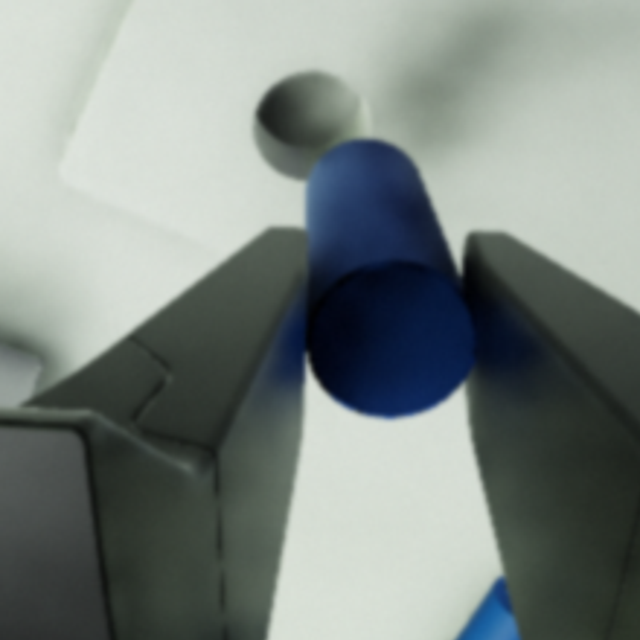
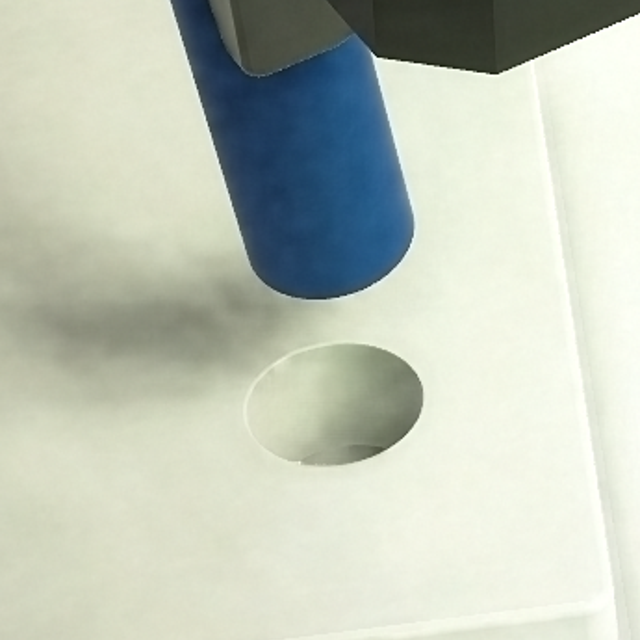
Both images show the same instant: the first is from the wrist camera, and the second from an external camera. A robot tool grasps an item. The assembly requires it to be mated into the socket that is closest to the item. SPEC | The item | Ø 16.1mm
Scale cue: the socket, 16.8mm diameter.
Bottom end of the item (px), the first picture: (364, 195)
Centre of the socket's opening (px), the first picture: (312, 127)
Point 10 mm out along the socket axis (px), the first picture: (316, 152)
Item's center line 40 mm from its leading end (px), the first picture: (386, 307)
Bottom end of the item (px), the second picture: (331, 238)
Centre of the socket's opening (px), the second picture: (334, 402)
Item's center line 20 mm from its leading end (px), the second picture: (290, 92)
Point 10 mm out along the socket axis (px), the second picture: (323, 324)
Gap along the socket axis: 13.7 mm
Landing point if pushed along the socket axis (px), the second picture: (346, 345)
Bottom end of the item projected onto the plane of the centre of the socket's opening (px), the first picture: (354, 158)
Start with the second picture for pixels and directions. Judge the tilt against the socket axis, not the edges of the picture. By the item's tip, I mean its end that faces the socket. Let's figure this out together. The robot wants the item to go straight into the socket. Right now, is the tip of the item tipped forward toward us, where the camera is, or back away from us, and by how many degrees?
Back away from us, 6 degrees.
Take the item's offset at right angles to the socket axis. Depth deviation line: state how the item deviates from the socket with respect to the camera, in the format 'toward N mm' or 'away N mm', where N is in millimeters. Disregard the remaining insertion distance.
away 7.7 mm
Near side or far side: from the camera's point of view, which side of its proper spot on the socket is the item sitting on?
Far side
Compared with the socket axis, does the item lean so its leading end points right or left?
Right
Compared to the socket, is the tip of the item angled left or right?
Right.
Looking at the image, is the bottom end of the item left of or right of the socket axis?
Right
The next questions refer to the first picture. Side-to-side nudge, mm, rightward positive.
-5.0 mm
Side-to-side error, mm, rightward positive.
5.0 mm
